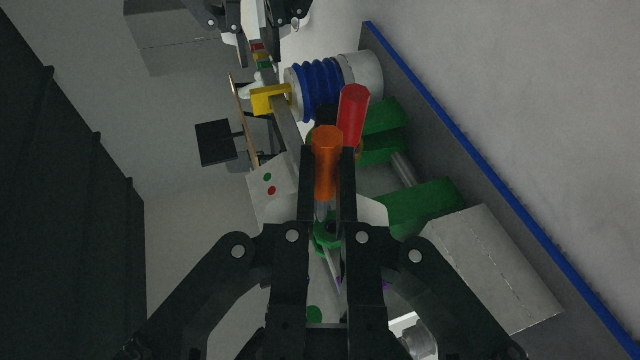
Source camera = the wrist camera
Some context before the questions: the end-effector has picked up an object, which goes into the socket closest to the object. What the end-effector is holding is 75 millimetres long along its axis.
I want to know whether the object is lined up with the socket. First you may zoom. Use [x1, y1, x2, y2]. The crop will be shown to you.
[270, 180, 370, 280]
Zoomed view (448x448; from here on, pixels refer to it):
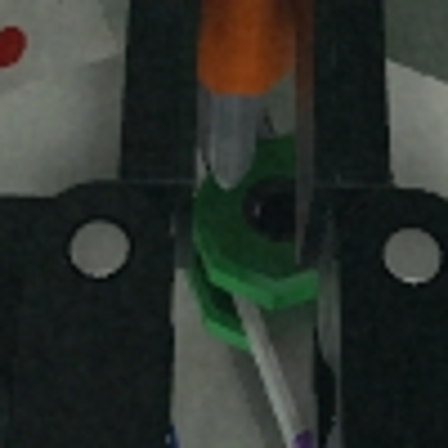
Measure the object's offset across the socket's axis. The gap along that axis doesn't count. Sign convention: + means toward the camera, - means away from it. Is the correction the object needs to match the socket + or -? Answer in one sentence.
The correction is -.
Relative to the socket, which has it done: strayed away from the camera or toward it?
toward
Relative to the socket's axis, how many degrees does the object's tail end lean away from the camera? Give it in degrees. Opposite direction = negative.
0
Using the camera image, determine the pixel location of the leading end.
(228, 179)
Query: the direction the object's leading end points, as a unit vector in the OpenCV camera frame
[-0.03, 0.57, 0.82]
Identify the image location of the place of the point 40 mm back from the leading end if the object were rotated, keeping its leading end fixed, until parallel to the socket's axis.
(248, 15)
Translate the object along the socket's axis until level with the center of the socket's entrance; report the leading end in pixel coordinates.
(223, 220)
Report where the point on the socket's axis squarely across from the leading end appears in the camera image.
(286, 168)
